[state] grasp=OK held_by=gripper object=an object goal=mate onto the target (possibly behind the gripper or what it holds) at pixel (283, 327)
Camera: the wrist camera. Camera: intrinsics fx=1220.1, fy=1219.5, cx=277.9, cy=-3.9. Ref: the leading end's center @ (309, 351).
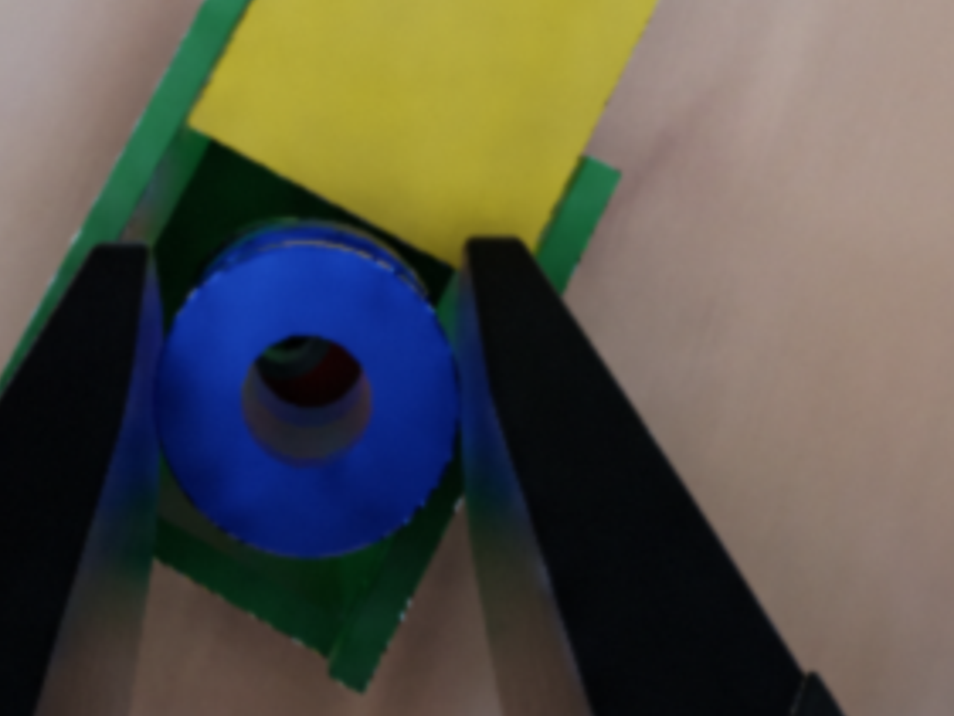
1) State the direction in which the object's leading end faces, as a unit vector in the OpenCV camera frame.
[0.04, 0.06, 1.00]
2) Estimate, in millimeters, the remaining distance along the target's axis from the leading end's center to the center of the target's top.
Unclear when looking along the axis: roughly 12 to 24 mm. A side view would help.
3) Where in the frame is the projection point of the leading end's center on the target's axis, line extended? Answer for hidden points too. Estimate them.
(277, 361)
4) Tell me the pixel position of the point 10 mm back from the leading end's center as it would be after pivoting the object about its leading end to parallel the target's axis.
(309, 375)
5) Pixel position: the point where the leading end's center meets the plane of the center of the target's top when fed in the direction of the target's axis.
(310, 319)
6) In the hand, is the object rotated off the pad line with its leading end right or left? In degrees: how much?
1 degree right
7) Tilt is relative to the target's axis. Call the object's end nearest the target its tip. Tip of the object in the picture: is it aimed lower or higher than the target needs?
higher
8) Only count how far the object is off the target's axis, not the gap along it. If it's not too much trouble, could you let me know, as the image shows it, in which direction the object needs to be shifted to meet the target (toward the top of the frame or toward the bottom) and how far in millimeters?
Toward the bottom of the frame, 1 mm
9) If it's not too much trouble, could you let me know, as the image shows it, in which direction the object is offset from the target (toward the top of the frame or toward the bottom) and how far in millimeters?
Toward the top of the frame, 1 mm
